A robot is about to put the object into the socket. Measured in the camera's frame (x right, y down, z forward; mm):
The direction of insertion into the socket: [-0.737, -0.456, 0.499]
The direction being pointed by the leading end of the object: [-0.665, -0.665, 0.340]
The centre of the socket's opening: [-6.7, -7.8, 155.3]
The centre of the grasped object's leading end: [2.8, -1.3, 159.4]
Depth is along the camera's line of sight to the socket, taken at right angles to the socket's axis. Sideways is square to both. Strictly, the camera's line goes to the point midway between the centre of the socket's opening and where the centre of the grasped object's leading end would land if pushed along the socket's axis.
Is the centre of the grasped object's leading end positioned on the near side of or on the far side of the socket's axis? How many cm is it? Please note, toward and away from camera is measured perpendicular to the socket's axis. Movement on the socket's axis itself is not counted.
0.9 cm to the far side
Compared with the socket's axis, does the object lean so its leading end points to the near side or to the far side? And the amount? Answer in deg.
9° to the near side
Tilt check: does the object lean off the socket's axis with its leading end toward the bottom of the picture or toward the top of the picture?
Up
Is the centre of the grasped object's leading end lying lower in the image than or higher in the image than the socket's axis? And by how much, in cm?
0.1 cm lower
